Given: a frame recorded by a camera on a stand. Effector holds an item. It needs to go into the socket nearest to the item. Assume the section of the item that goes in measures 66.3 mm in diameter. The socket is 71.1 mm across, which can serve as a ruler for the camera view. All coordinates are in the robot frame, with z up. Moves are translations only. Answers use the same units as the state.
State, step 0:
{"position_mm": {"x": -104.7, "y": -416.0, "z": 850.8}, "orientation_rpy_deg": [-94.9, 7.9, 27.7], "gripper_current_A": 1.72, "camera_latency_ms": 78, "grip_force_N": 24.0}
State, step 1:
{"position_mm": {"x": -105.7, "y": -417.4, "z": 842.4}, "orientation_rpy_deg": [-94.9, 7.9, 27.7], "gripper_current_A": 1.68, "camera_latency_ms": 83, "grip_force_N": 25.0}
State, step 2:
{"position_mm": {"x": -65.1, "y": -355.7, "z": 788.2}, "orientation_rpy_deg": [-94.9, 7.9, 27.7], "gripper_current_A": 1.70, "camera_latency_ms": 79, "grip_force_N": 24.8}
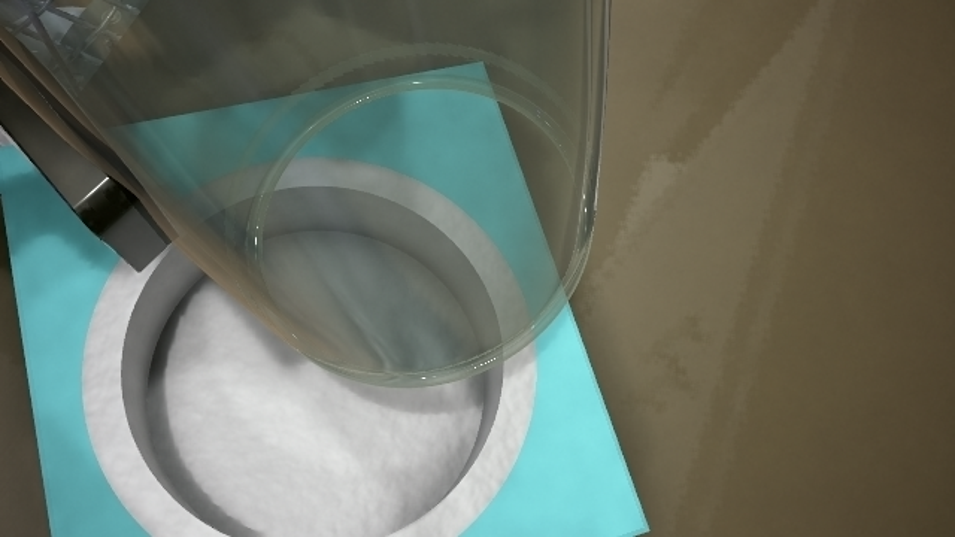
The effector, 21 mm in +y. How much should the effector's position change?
{"x": 0.0, "y": 21.0, "z": 0.0}
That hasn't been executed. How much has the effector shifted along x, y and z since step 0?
{"x": 39.6, "y": 60.3, "z": -62.6}
